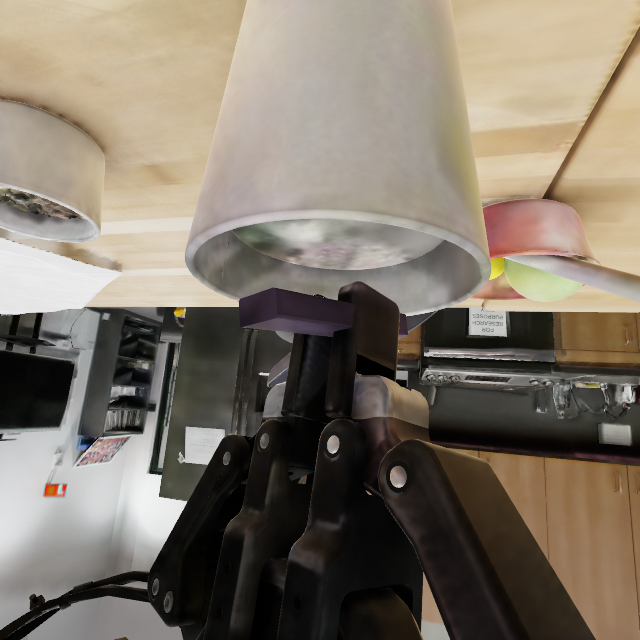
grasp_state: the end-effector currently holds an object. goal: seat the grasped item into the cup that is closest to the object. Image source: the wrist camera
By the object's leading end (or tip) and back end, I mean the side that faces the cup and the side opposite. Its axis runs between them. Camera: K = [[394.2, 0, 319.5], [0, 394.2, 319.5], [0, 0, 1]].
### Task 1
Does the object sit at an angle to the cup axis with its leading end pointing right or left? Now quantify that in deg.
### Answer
Left, 7°
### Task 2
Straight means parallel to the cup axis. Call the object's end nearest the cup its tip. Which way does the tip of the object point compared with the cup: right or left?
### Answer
Left
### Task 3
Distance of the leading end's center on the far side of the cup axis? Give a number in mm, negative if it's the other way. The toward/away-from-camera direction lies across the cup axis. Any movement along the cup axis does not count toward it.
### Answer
-24.9
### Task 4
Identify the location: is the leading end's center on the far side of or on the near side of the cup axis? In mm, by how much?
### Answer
Near side, 24.9 mm
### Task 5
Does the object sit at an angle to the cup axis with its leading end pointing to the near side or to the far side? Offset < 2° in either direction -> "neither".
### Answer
neither
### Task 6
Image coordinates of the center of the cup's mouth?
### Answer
[335, 282]
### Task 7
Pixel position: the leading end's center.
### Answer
[333, 307]
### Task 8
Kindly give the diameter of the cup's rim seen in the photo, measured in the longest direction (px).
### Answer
284 px
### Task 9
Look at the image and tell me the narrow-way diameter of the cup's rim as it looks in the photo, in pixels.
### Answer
93 px
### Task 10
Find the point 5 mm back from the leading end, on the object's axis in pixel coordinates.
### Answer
[334, 324]
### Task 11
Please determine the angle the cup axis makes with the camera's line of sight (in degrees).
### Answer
72°
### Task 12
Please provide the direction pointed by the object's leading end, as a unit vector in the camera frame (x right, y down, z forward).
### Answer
[-0.06, -0.98, 0.19]
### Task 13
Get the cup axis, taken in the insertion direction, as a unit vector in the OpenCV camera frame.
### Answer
[0.07, -0.98, 0.21]
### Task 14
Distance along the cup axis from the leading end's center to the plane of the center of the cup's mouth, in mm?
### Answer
15.1 mm
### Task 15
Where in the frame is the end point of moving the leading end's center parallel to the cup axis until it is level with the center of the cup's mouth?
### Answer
[336, 256]
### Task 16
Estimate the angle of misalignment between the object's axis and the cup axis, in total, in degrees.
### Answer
7°
